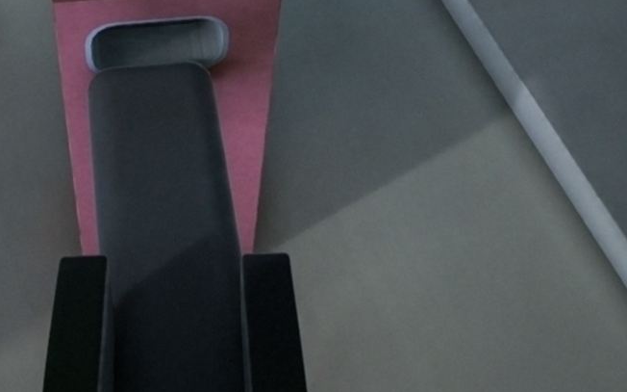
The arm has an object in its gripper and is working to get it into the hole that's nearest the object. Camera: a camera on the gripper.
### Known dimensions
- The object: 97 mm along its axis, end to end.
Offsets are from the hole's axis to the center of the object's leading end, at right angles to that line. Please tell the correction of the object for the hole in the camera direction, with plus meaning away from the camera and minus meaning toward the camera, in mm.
-7.0 mm

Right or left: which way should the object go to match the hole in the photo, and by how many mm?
Right, 2.4 mm
